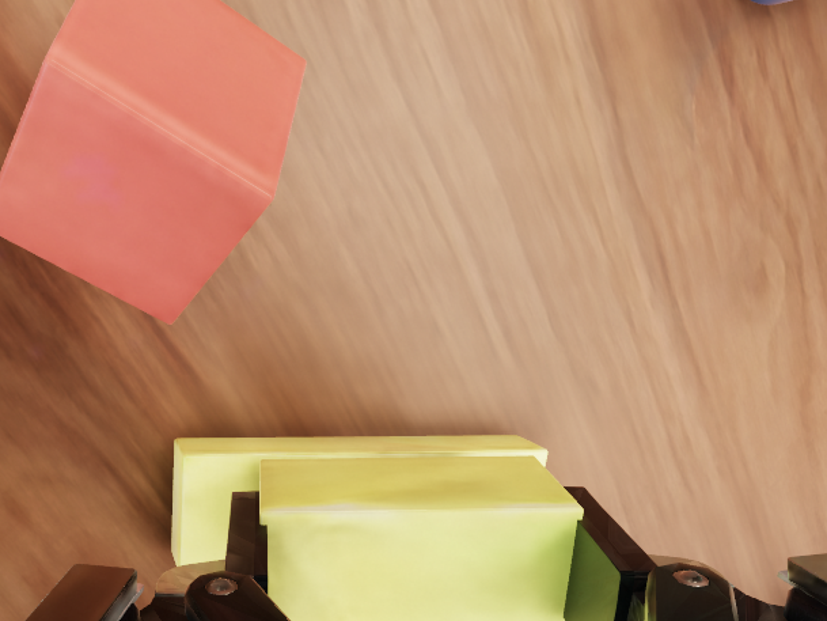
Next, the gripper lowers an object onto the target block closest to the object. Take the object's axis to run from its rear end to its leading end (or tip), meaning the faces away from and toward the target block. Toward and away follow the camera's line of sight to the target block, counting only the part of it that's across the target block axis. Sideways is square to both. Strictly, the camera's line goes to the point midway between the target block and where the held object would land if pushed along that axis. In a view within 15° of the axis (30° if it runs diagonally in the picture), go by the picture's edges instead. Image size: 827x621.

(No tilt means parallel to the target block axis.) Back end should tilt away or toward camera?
away

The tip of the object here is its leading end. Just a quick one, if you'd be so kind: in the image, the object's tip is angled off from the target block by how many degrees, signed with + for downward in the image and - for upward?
-12°

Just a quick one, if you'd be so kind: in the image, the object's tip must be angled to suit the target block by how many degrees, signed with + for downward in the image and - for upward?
+12°

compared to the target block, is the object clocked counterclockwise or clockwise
counterclockwise

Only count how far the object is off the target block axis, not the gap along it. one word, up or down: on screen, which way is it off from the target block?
up
